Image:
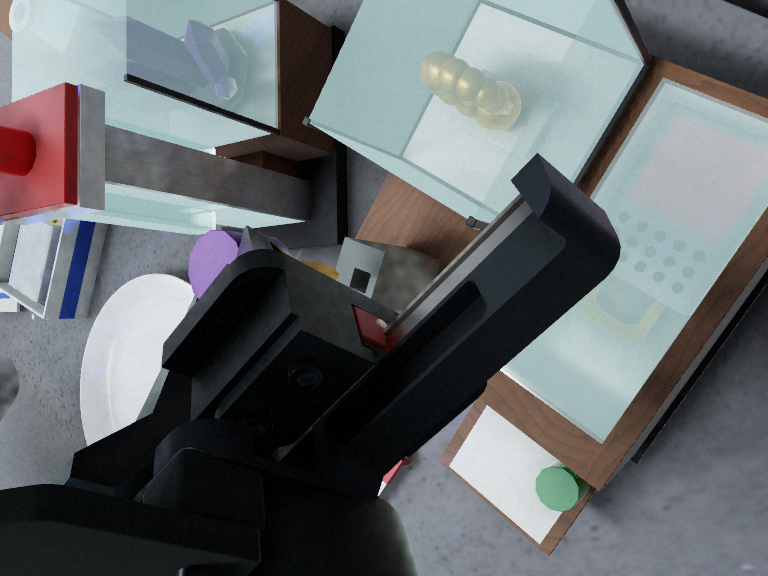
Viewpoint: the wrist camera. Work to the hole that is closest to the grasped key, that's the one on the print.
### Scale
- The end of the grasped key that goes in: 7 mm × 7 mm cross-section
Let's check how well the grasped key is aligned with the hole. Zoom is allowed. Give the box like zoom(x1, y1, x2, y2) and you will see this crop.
zoom(310, 220, 410, 320)
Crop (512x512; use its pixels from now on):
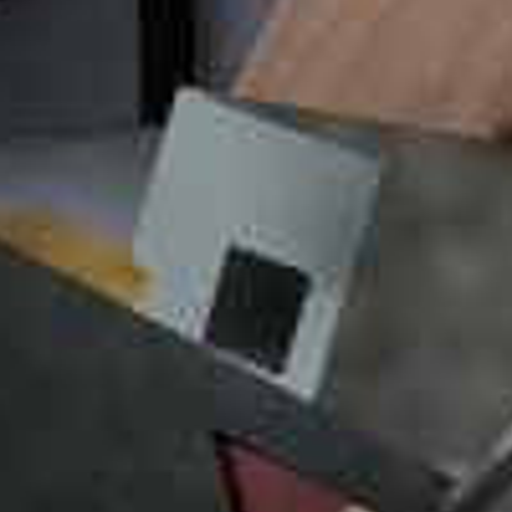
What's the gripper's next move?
Twist the grasped key 16.7 deg counterclockwise, as seen from its back end. Shift the grasped key 0.7 mm down in the image. Then push it straight in.
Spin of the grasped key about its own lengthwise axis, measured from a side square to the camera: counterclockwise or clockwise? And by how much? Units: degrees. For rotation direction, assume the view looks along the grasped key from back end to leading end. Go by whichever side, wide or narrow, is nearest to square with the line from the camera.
Clockwise, 31.4 deg
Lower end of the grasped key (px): [119, 290]
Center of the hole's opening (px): [255, 310]
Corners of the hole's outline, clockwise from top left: [229, 243], [312, 275], [282, 377], [199, 343]
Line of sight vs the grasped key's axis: 37.0 deg
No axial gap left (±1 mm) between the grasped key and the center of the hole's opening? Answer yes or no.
No
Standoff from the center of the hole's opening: 17.0 mm
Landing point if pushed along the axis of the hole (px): [253, 300]
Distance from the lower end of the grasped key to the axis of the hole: 0.7 mm
